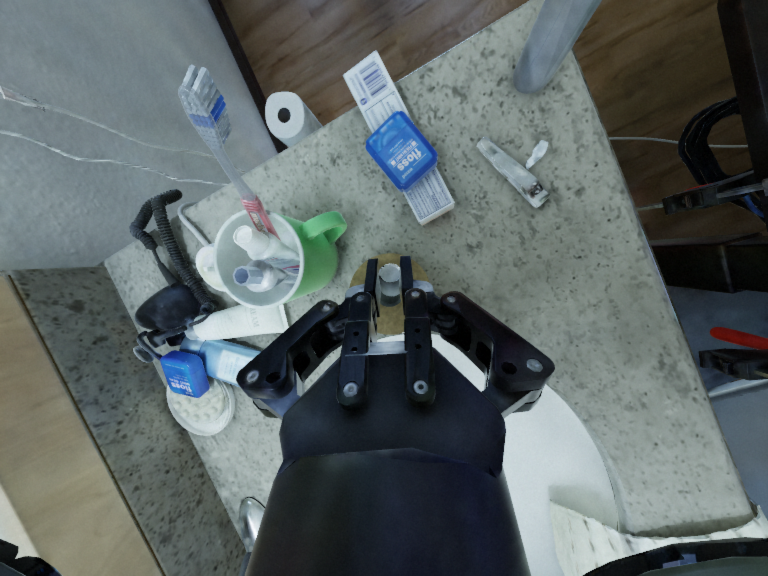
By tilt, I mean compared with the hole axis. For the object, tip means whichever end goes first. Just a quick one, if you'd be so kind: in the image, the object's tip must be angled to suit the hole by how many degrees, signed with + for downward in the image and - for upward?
-14°
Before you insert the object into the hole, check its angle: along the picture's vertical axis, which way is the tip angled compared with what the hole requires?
Down
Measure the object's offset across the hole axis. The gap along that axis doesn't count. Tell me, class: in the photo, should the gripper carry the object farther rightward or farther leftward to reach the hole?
It should carry it farther leftward.
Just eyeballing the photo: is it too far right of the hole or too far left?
It's too far right.
